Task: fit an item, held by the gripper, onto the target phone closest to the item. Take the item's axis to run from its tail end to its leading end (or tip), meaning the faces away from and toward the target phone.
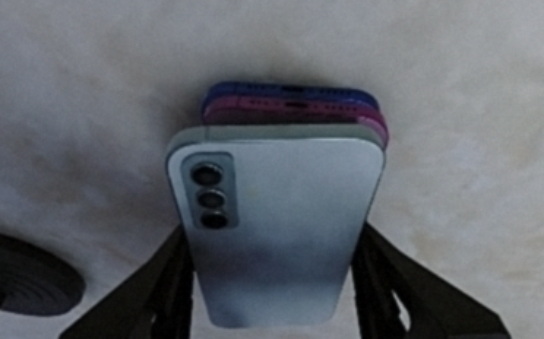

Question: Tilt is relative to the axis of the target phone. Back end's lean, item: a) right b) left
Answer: a

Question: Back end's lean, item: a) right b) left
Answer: a

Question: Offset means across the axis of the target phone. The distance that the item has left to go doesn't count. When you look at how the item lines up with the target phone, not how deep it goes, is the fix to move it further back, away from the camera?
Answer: Yes

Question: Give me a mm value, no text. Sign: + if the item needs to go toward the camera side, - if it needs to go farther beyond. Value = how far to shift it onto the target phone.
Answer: -7.8

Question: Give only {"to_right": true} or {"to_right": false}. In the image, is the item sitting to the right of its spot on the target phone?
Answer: {"to_right": false}

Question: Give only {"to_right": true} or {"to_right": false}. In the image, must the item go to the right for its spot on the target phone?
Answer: {"to_right": true}
